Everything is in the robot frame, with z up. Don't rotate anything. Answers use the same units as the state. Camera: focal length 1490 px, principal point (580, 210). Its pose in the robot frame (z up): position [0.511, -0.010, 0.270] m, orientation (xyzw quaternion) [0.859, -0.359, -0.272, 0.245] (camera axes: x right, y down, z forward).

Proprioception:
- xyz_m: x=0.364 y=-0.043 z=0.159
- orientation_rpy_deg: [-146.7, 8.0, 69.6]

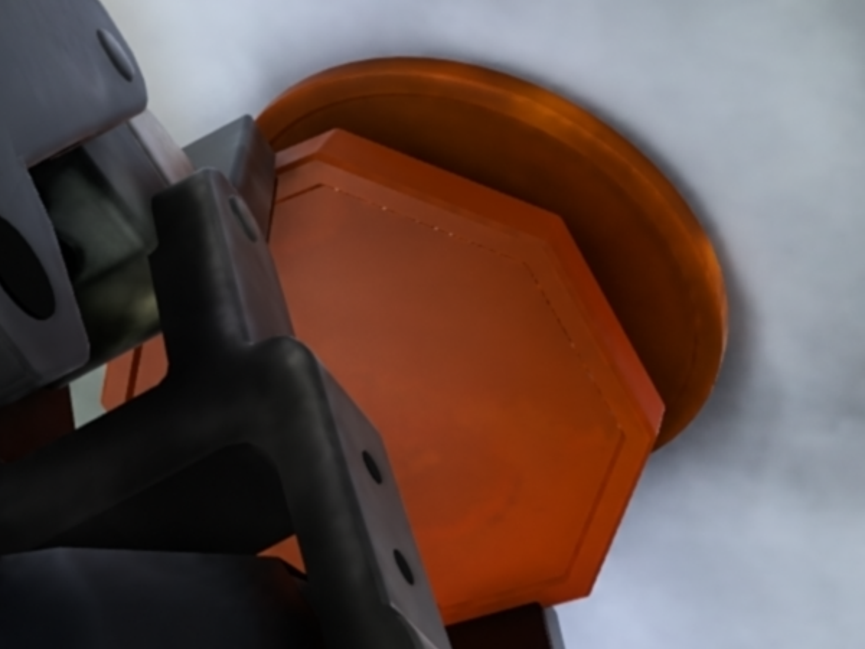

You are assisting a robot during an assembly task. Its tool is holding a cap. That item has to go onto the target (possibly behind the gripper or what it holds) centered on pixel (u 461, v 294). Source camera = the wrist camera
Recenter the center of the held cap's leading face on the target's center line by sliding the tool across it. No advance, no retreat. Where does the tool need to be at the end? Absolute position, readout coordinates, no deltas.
x=0.371 y=-0.044 z=0.159

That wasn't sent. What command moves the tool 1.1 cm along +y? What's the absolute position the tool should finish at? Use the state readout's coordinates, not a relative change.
x=0.364 y=-0.032 z=0.159
